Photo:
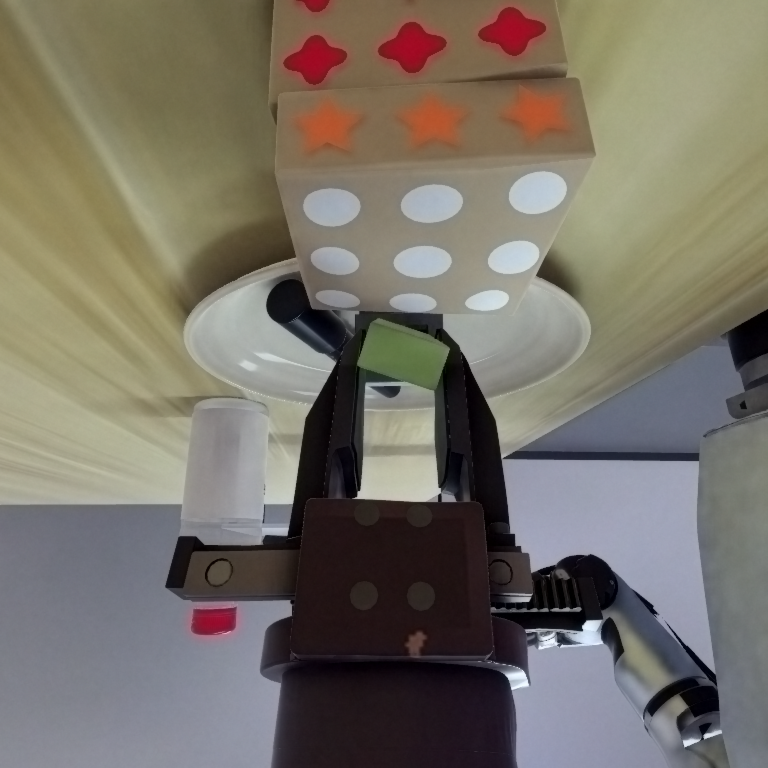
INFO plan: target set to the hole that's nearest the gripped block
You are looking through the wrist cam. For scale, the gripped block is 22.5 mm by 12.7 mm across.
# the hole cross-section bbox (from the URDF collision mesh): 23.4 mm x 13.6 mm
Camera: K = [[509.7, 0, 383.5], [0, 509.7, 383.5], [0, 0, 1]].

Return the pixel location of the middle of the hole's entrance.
(400, 341)
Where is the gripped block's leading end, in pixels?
(399, 341)
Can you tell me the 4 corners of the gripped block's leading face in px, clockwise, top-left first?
(377, 317), (430, 334), (420, 364), (368, 347)
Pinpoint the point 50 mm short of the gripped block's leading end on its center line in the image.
(401, 350)
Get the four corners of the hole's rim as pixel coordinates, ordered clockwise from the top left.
(371, 325), (428, 324), (428, 356), (372, 357)
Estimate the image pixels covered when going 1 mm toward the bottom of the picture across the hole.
2.4
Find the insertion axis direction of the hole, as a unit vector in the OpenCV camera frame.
[0.03, 0.07, 1.00]
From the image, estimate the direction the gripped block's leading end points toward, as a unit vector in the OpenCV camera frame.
[0.01, -0.14, 0.99]
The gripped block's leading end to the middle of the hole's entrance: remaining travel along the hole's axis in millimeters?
Can't tell exactly when looking along the axis: about 0 to 15 mm. A side view would help.
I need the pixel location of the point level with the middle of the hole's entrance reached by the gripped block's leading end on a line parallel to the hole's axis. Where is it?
(399, 341)
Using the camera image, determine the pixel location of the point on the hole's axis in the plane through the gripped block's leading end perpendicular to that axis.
(400, 340)
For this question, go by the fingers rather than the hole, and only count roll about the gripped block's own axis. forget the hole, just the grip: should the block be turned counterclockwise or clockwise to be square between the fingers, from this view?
counterclockwise
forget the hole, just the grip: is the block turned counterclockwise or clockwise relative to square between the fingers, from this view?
clockwise
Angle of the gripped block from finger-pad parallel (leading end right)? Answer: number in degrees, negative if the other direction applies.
-2
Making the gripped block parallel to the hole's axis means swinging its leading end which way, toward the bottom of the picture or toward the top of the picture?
Down
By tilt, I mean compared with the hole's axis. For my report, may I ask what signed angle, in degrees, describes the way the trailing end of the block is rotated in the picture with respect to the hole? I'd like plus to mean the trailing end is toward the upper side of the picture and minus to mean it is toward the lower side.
-12°
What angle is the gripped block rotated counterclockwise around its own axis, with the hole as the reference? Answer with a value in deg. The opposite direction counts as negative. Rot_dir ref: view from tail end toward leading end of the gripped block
-19
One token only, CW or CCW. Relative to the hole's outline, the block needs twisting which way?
CCW
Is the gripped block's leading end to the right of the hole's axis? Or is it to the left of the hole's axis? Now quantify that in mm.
0 mm
